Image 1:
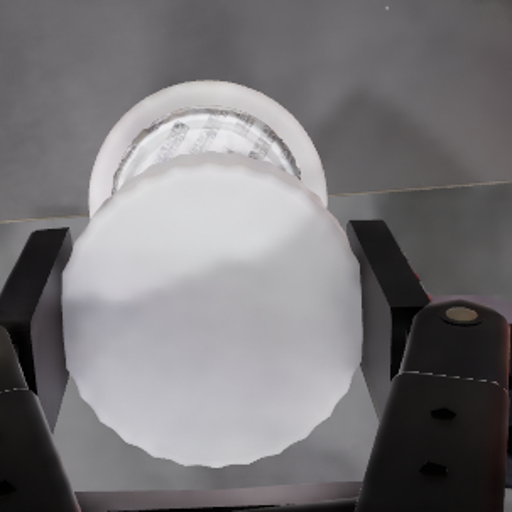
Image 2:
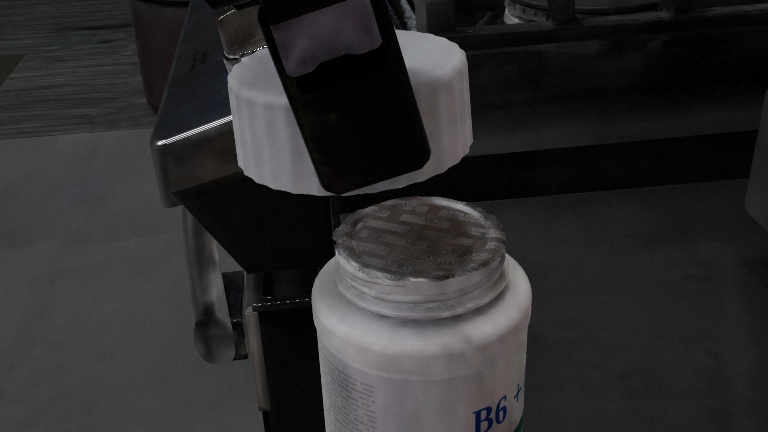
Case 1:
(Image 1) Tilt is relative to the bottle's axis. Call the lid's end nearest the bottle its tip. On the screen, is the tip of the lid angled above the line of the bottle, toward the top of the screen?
Yes
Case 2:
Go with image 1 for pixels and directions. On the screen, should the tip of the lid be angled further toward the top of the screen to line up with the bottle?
No
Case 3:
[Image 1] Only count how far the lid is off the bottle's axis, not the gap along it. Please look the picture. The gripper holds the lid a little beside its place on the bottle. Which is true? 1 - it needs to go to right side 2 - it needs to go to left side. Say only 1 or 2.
2
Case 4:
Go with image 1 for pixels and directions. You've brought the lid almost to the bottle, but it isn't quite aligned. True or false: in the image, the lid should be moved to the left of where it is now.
True
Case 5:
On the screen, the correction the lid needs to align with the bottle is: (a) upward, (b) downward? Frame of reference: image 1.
(a) upward
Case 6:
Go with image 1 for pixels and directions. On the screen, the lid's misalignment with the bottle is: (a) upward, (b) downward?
(b) downward
